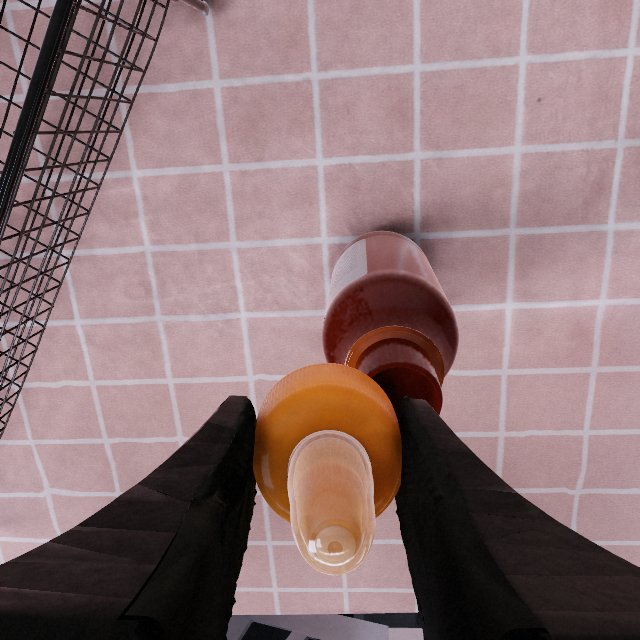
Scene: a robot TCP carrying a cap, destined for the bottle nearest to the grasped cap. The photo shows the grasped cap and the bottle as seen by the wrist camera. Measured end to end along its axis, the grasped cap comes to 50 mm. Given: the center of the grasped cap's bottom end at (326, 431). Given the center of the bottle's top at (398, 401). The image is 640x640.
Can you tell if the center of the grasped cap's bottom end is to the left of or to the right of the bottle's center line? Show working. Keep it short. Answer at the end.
Leading end at (326, 431), bottle at (398, 401)
Gap along the axis ≈ 29.6 mm
Pushed straight on, it lands at (332, 375)
Its miss has a component of 65.6 px to the left
Scale that way ≈ 3.56 px/mm
Offset = 65.6 / 3.56 = 18.4 mm
Answer: Left
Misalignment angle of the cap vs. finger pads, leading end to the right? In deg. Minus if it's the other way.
0
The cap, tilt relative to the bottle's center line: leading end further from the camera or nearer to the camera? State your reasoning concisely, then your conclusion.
If it were straight, the cap would be seen about 32° from end-on
It's seen about 18° from end-on
Its back end leans 32 - 18 = 14° nearer to the camera, so its leading end points further from the camera
Answer: Further
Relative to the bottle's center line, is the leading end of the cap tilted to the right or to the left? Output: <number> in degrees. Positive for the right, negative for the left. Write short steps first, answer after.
Leading end at (326, 431)
30 mm back along its center line: (327, 487)
If it were straight, that would be at (317, 522)
The difference has a component of 11.9 px to the right
At about 5.71 px/mm, that's 11.9 / 5.71 = 2.1 mm
Its back end leans asin(2.1 / 30) = 4° that way, so its leading end points to the left
Answer: -4
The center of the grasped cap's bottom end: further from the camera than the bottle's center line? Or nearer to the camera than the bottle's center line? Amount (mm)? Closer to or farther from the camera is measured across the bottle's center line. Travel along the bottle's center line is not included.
8.8 mm nearer
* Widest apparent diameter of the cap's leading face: 141 px
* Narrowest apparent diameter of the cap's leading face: 136 px
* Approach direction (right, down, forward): [0.07, -0.34, 0.94]
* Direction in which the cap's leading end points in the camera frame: [0.01, -0.11, 0.99]
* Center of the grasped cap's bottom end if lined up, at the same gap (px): (407, 463)
